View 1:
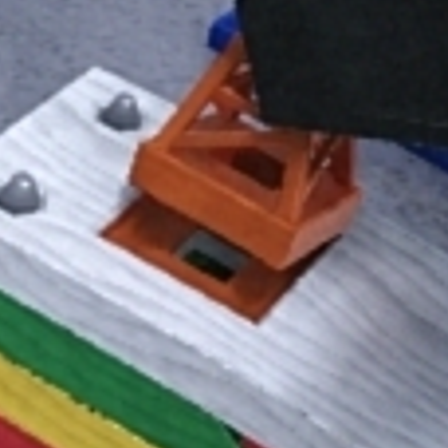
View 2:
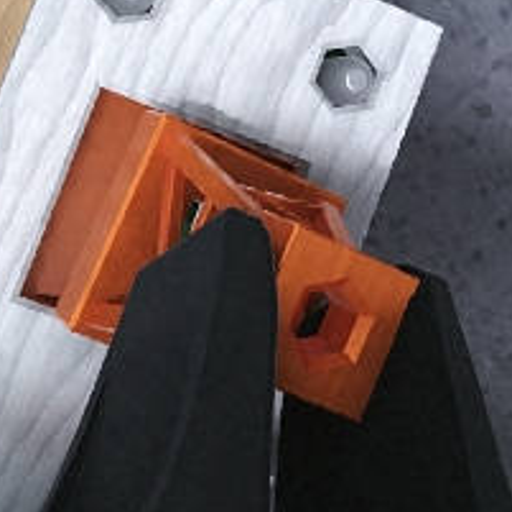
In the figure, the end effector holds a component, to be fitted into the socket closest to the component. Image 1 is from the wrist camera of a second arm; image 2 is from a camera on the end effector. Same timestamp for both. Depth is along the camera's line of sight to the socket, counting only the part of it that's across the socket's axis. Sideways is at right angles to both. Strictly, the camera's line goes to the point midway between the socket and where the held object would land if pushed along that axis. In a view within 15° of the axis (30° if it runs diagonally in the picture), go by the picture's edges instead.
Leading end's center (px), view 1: (240, 205)
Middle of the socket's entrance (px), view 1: (218, 231)
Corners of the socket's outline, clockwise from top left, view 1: (89, 230), (183, 150), (339, 235), (257, 325)
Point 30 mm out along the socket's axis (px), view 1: (258, 84)
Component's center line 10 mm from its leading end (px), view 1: (259, 154)
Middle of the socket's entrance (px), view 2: (164, 230)
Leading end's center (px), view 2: (192, 251)
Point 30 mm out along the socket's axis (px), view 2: (201, 256)
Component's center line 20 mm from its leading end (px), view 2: (251, 282)
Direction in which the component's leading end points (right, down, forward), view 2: [-0.39, -0.10, 0.92]
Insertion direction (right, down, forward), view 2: [-0.20, -0.02, 0.98]
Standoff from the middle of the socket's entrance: 4.1 mm
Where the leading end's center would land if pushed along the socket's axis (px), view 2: (187, 247)
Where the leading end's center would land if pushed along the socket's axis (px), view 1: (235, 224)
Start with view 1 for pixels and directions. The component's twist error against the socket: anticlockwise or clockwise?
The twist error is clockwise.
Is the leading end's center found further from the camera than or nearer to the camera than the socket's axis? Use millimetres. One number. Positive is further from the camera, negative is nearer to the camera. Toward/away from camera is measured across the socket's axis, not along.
3.5
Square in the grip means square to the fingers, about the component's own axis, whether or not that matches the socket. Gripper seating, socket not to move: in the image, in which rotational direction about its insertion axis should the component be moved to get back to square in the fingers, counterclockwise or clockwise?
Counterclockwise
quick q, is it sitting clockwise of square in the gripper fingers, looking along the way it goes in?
yes
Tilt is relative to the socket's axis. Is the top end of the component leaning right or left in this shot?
Right.
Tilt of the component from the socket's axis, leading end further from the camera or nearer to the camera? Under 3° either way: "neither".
Nearer
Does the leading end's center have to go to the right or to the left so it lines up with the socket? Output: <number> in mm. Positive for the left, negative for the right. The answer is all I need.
2.3
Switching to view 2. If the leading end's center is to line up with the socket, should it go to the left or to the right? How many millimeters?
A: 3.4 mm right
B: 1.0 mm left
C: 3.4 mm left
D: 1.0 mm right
C
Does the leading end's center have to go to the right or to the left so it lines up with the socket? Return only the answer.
Left
